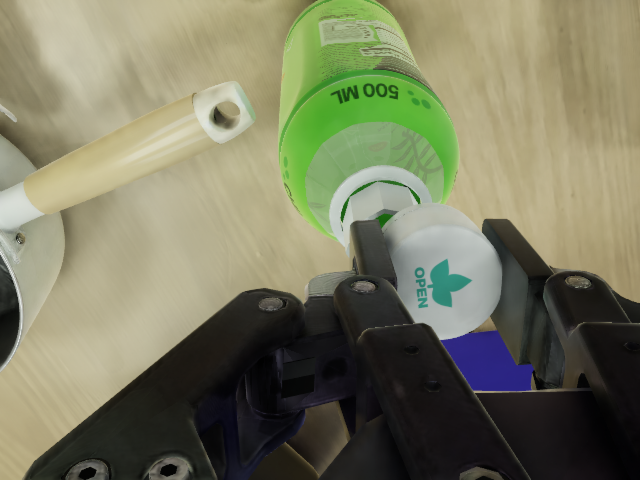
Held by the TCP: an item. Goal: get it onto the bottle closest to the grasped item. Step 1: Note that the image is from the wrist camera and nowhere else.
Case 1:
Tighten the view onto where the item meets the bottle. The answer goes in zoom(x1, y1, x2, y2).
zoom(270, 120, 540, 390)
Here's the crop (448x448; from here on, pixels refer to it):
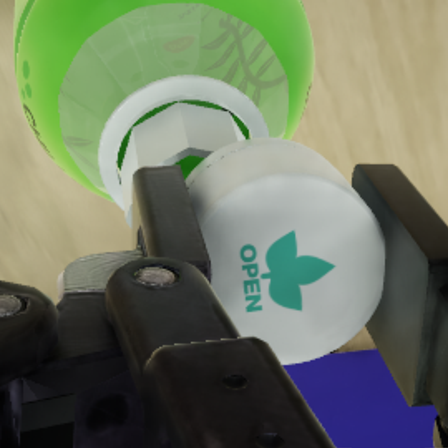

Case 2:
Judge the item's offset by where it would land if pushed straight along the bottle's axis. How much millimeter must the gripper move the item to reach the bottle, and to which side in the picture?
10 mm to the left

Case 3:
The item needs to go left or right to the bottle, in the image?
Left

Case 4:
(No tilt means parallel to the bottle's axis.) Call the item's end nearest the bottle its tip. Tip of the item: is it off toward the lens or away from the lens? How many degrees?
Away from the lens, 14°

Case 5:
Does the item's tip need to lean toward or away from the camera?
It needs to lean toward the camera.
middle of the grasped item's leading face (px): [261, 226]
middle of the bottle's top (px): [196, 209]
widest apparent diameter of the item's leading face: 185 px
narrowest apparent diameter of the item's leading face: 172 px
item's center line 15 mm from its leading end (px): [278, 258]
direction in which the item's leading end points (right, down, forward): [-0.01, -0.30, 0.96]
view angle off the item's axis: 21°
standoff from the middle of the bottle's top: 11 mm
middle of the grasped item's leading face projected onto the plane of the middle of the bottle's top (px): [250, 193]
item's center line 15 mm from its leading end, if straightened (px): [278, 280]
